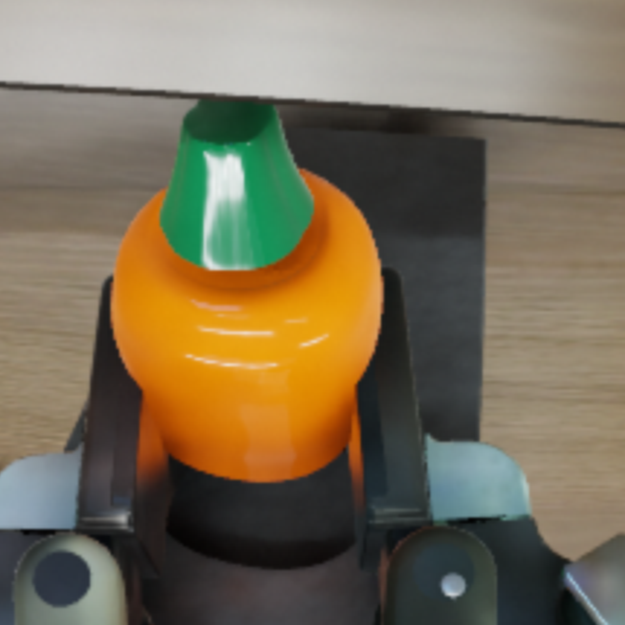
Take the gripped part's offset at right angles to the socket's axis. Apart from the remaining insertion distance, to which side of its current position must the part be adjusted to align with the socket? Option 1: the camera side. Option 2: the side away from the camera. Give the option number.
1
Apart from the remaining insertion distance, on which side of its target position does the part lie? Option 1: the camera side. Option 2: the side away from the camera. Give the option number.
2
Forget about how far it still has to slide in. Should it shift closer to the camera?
Yes
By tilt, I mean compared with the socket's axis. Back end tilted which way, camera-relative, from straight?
Toward the camera.
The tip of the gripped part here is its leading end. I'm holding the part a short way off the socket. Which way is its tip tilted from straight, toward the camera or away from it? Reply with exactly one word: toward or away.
away
